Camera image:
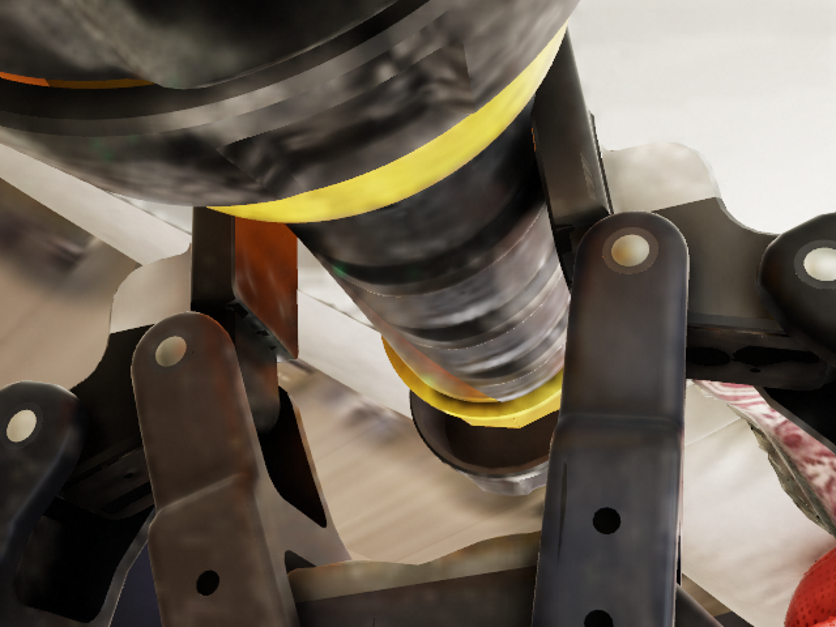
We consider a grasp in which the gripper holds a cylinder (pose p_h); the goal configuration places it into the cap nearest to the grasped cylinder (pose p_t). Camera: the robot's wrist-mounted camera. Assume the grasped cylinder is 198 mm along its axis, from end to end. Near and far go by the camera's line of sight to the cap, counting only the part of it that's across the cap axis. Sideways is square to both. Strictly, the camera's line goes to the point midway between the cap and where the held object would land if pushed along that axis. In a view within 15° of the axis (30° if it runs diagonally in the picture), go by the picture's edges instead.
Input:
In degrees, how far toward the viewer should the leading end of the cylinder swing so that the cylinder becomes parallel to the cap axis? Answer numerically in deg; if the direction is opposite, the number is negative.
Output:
11
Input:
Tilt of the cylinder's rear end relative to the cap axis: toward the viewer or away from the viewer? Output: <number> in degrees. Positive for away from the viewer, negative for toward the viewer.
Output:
-11
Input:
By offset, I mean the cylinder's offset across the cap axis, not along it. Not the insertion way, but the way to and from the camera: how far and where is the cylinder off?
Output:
2 mm too far from the camera
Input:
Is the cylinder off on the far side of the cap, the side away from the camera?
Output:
Yes
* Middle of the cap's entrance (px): (501, 383)
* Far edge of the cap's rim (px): (469, 314)
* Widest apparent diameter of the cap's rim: 176 px
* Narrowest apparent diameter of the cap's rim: 159 px
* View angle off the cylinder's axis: 18°
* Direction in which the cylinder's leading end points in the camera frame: [0.23, 0.30, 0.93]
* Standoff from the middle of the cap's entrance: 18 mm
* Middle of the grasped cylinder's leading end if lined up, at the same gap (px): (487, 354)
